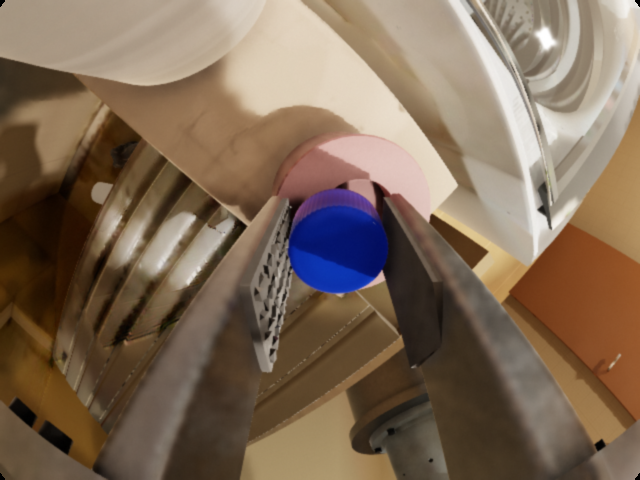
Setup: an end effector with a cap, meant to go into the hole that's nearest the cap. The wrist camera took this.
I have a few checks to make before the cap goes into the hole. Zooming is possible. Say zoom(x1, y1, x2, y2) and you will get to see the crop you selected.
zoom(210, 110, 420, 320)
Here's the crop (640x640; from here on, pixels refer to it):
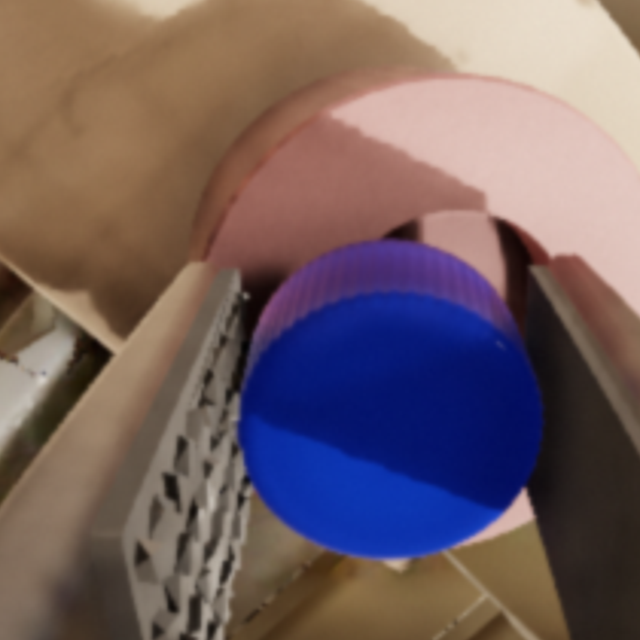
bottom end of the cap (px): (386, 368)
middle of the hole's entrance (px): (452, 337)
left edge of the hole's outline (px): (325, 344)
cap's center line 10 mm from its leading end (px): (388, 410)
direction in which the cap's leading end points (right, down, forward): [0.03, -0.47, 0.88]
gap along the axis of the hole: 6.3 mm
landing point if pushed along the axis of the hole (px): (374, 349)

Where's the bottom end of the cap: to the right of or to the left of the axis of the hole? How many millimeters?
9.9 mm left

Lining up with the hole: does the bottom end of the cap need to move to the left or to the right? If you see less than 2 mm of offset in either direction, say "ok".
right

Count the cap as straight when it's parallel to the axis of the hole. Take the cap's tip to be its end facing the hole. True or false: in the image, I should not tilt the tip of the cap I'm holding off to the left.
False

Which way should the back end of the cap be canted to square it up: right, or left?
It should be canted right.

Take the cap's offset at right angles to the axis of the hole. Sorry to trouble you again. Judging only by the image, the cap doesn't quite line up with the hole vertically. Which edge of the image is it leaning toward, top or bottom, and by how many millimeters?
Bottom, 1.0 mm

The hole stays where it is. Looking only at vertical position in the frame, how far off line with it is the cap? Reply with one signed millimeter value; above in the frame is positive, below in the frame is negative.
-1.0 mm

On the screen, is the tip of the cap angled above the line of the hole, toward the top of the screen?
Yes

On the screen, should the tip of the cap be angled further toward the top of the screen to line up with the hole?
No
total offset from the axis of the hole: 10.0 mm
